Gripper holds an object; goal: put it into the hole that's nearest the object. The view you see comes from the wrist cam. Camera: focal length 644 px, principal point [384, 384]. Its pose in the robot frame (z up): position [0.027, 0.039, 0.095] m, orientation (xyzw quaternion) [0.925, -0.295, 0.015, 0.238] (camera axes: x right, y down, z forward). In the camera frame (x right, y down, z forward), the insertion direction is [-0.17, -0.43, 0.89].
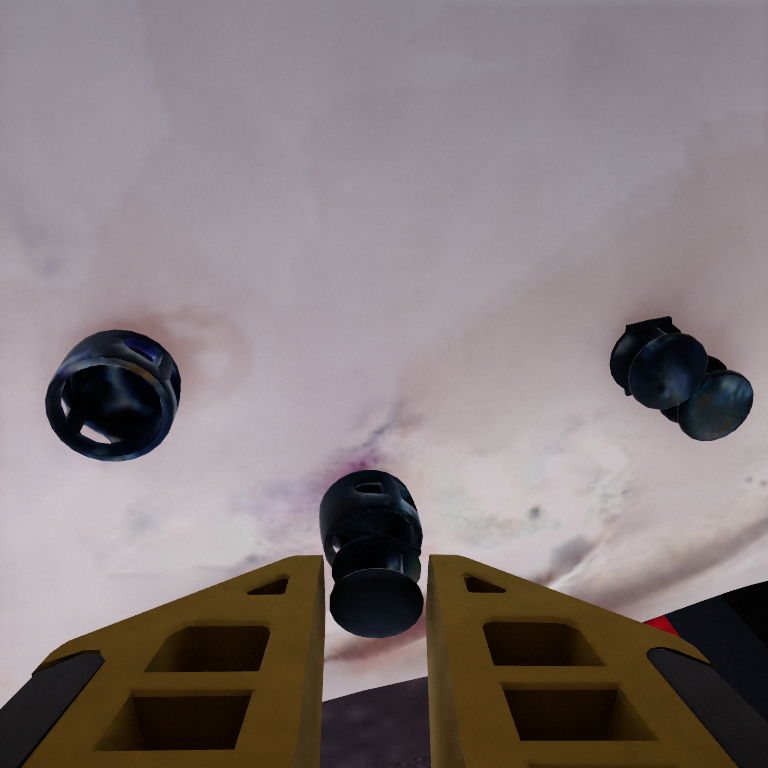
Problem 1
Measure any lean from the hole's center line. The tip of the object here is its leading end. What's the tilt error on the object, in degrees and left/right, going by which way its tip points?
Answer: 10° right
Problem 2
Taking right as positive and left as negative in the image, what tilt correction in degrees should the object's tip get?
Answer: -10°
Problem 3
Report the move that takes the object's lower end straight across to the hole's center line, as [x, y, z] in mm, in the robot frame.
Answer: [-0.6, -2.7, 0.0]
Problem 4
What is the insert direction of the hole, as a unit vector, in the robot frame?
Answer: [0.00, 0.00, -1.00]
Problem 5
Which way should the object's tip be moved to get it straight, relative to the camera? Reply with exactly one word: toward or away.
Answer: away
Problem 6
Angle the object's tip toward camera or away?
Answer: away
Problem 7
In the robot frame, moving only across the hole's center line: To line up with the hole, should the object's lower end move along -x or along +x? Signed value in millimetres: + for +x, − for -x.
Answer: -0.6
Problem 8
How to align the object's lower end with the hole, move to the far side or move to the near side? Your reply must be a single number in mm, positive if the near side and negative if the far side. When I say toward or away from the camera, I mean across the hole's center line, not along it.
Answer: -2.7
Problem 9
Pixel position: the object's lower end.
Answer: [376, 566]
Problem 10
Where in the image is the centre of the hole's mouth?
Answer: [374, 545]
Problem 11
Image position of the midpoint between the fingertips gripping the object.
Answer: [375, 575]
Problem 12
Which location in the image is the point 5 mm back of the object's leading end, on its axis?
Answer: [376, 593]
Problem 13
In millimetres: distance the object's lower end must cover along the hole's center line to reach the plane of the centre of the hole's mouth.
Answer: 7.7 mm
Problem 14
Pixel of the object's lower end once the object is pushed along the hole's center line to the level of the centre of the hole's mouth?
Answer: [368, 533]
